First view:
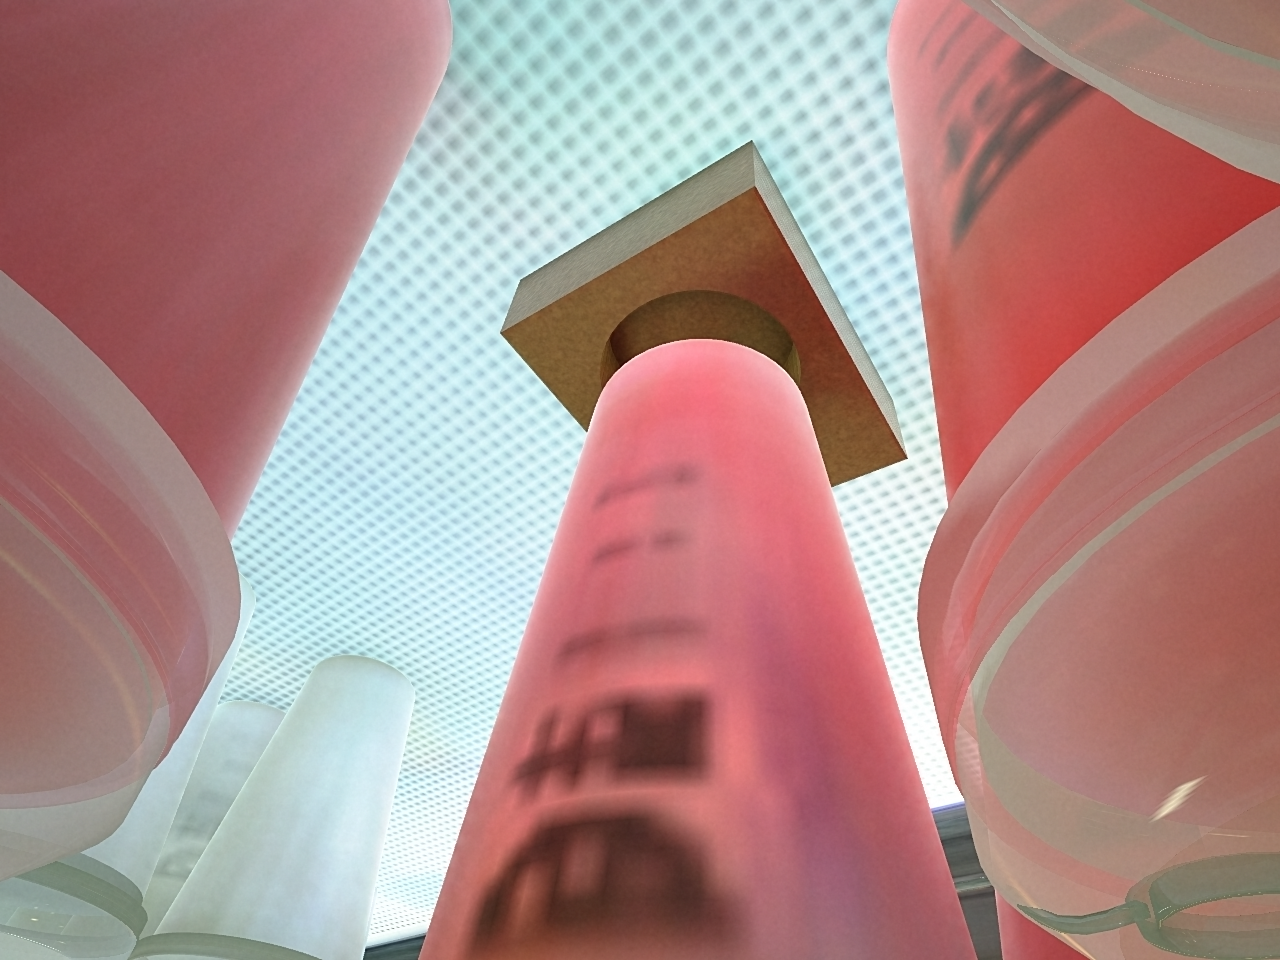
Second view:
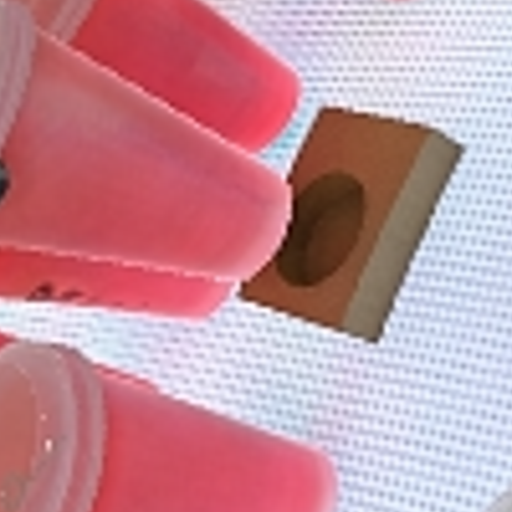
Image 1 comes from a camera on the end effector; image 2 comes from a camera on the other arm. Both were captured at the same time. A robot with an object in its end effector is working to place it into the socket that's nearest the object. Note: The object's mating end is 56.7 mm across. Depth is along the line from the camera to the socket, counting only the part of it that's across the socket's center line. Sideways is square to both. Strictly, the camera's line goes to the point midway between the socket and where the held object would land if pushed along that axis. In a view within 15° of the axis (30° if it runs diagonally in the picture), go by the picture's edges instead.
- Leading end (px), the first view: [699, 425]
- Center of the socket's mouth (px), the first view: [699, 379]
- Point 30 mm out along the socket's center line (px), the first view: [696, 445]
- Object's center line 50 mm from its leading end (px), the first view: [698, 577]
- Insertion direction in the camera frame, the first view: [0.08, -0.68, 0.73]
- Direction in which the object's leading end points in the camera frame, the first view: [0.06, -0.67, 0.74]
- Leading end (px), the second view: [253, 226]
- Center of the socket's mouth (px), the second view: [318, 228]
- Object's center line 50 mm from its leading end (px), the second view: [178, 198]
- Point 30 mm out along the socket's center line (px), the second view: [279, 212]
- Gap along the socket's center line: 36 mm
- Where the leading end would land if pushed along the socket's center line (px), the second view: [301, 245]
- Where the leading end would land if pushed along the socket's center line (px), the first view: [702, 344]

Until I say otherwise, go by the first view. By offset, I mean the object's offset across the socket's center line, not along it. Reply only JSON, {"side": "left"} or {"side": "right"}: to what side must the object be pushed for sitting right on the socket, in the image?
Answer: {"side": "left"}

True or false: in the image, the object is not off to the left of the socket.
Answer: True

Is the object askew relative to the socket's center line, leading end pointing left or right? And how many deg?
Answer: Left, 1.0°

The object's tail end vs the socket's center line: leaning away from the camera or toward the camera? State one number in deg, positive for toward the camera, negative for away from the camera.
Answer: +0.9

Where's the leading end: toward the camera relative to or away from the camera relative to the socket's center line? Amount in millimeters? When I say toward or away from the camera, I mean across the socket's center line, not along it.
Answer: Toward, 12 mm

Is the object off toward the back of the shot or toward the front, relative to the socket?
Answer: Toward the front

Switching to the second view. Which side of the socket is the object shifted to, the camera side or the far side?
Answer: The far side, 6 mm.

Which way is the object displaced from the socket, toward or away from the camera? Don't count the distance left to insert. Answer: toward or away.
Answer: away
